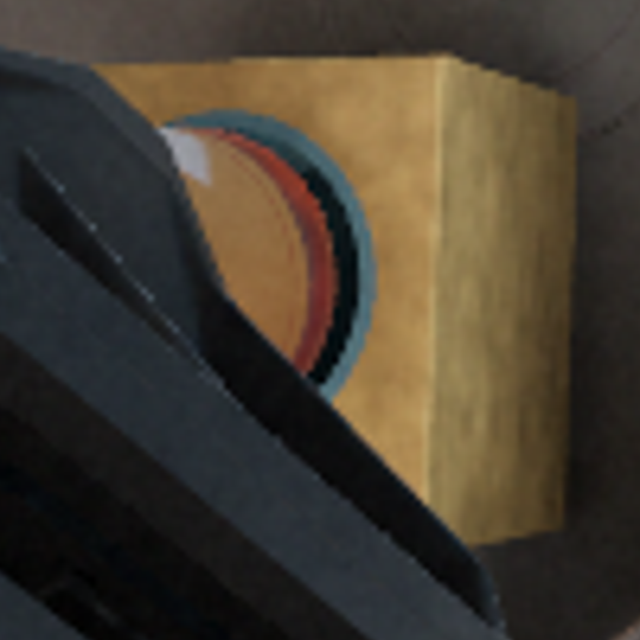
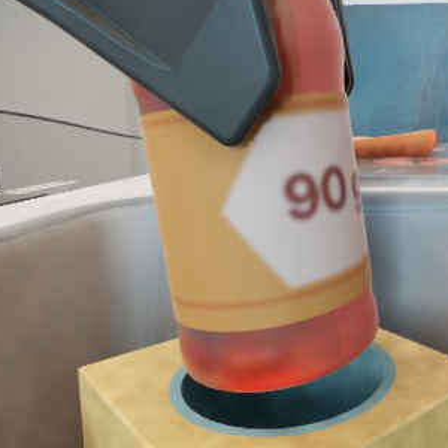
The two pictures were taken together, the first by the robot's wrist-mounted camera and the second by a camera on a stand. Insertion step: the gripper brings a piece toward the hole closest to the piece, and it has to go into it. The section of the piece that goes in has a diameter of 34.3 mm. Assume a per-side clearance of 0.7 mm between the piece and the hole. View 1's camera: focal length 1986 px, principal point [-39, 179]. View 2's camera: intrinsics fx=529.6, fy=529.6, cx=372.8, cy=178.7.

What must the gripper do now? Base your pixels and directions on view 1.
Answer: Swing the piece's rear end 4.7° up in the image and 5.1° away from the camera, pivoting on its leading end. Then slide it straight in.
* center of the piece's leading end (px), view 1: [198, 278]
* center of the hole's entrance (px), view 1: [216, 280]
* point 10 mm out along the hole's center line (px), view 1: [174, 277]
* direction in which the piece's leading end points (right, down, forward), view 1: [0.50, -0.01, 0.86]
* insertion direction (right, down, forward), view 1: [0.57, 0.08, 0.82]
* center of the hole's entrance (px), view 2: [285, 371]
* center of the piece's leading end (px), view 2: [285, 347]
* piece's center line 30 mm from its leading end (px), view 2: [258, 180]
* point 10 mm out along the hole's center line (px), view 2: [284, 317]
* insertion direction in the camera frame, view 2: [0.01, 0.99, 0.11]
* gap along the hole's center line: 4 mm
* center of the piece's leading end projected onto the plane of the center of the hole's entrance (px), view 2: [285, 371]
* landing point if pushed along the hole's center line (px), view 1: [217, 279]
